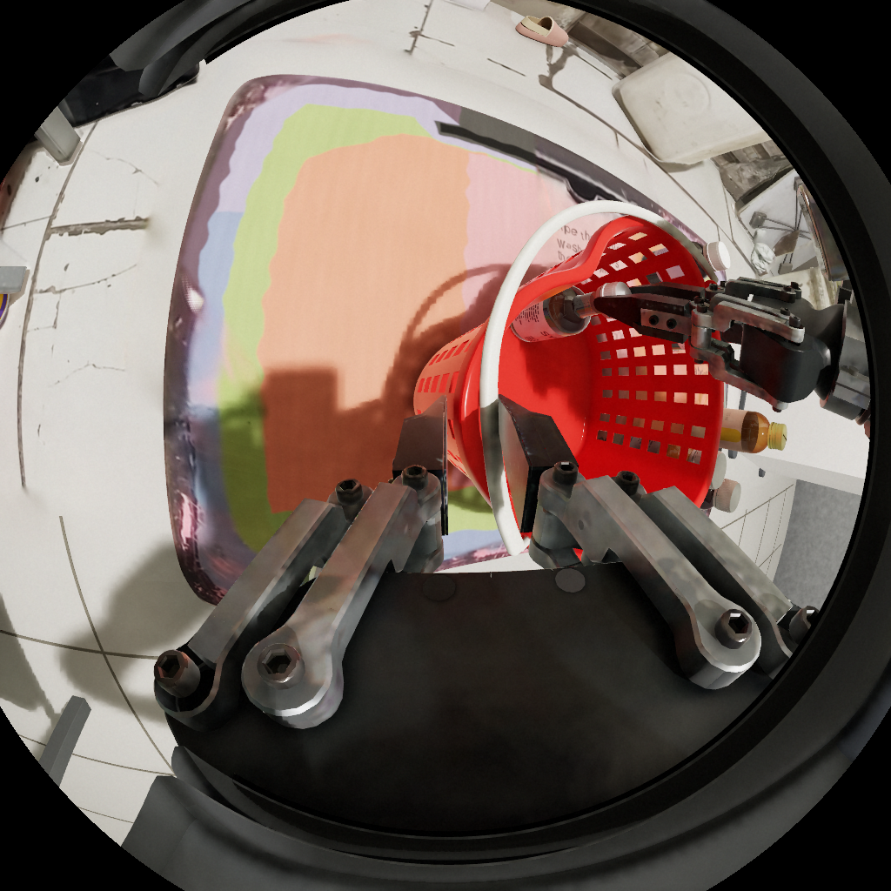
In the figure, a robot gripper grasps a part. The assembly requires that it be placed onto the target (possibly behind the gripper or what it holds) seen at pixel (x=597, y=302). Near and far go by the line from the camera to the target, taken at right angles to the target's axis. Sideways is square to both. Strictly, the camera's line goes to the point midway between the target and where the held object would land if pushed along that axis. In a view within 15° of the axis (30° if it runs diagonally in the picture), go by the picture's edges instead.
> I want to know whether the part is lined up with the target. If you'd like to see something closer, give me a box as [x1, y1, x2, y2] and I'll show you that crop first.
[560, 250, 660, 350]
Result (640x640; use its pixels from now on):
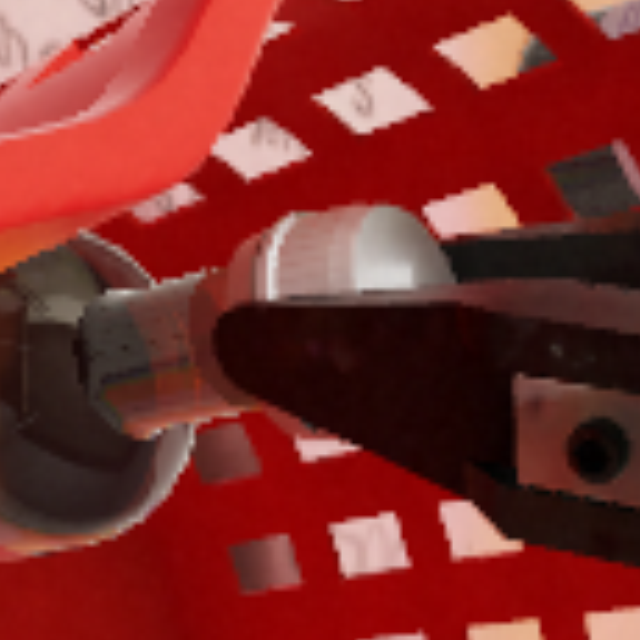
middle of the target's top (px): [239, 337]
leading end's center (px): [287, 337]
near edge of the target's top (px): [191, 348]
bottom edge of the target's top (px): [259, 409]
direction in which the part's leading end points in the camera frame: [-0.48, -0.07, 0.87]
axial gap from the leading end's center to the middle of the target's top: 2.4 mm
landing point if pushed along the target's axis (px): [270, 341]

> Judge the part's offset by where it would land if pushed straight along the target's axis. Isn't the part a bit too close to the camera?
No

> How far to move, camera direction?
4.4 mm toward the camera.

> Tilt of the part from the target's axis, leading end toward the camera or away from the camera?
toward

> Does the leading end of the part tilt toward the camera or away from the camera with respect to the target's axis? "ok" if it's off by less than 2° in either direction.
toward
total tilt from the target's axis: 8.3°
